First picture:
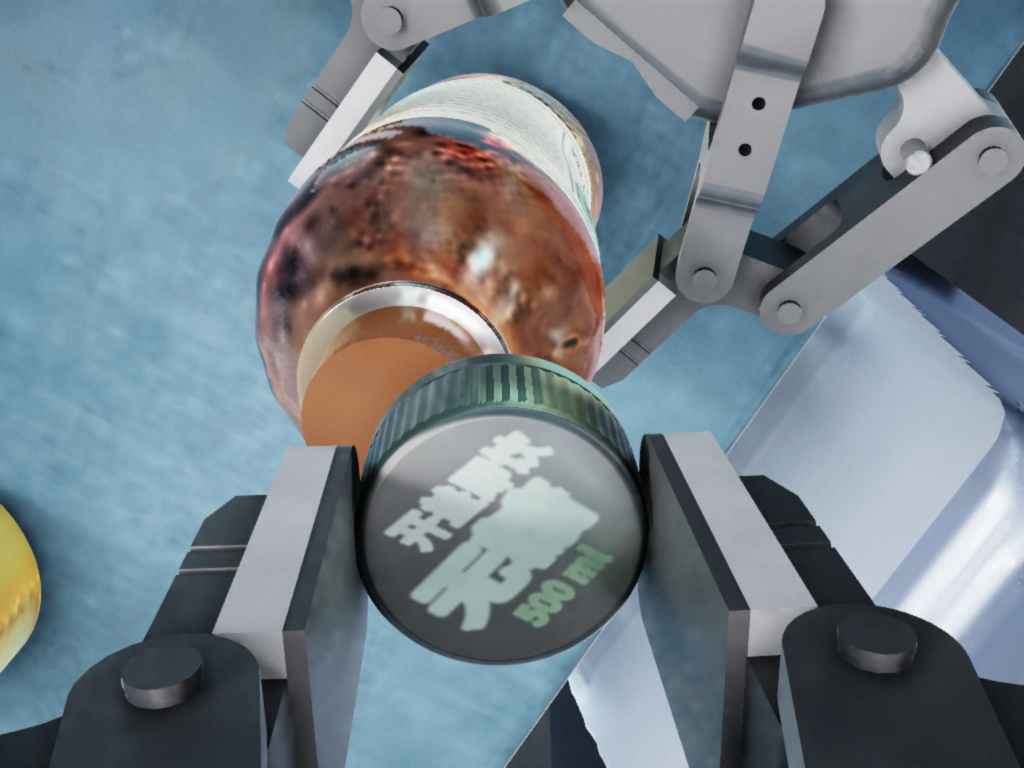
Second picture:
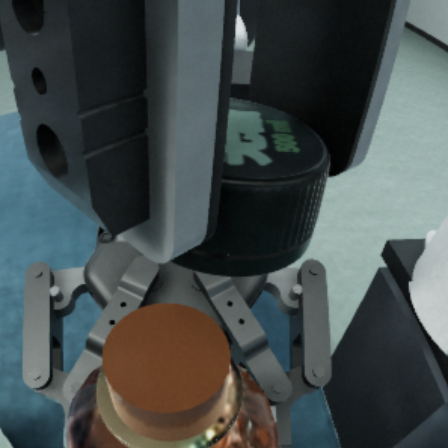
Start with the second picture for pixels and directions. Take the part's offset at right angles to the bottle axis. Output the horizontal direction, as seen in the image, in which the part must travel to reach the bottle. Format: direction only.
left
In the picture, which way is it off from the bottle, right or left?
right
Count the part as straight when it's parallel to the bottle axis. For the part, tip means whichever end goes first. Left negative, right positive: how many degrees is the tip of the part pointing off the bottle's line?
-2°
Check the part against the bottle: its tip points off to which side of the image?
Left
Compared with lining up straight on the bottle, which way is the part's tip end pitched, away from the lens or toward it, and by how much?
Toward the lens, 3°
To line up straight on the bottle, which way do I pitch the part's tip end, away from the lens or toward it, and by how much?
Away from the lens, 3°
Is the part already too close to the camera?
No
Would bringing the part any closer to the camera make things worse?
No
